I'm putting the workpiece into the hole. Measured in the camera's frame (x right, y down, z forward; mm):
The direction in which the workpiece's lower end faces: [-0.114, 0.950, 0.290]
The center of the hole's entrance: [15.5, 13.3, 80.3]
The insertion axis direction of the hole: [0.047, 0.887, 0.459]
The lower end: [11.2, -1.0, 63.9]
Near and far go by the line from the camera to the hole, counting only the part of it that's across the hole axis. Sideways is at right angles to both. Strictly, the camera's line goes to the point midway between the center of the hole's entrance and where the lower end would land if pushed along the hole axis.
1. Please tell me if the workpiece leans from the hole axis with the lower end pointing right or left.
Left
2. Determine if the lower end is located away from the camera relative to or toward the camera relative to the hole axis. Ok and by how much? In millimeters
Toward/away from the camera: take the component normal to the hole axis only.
Toward, 8.5 mm
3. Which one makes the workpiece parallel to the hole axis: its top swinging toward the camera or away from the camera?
Toward
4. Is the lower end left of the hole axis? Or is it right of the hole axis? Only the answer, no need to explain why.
Left
